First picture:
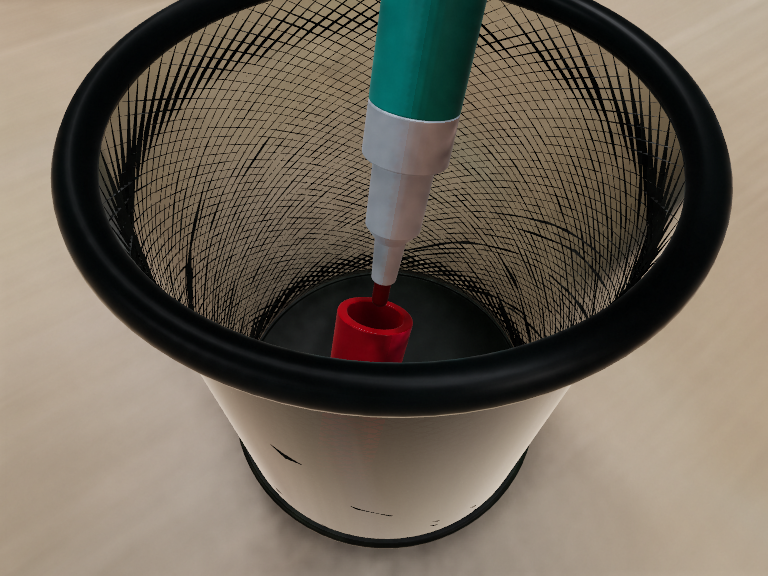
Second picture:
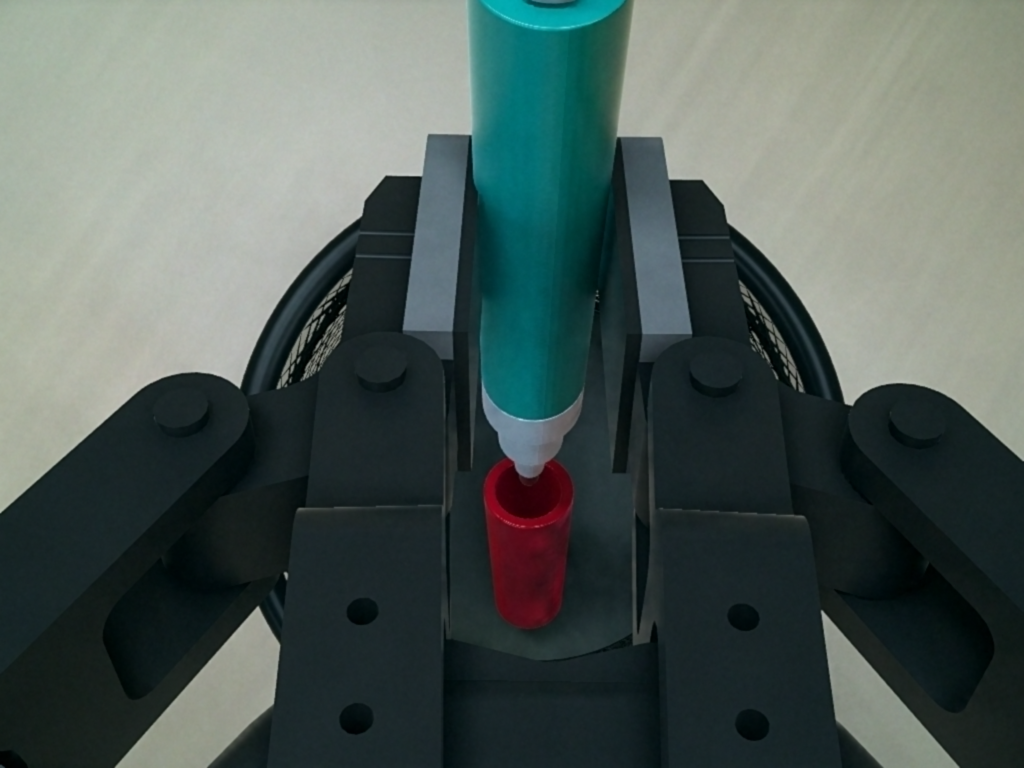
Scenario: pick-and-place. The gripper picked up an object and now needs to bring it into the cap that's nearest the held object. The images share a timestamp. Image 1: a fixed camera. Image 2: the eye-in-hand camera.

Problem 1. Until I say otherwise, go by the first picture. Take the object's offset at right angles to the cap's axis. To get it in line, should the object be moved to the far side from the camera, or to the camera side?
To the camera side, 1 mm.
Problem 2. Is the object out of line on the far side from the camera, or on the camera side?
On the far side from the camera, 1 mm.
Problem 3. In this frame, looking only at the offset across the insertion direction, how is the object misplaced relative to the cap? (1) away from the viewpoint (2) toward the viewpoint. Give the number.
1
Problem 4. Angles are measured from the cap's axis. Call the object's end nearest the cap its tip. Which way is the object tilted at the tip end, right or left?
Right
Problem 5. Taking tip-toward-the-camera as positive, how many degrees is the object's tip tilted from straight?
-12 degrees
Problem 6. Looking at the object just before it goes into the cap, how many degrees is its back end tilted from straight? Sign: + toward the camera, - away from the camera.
+12°
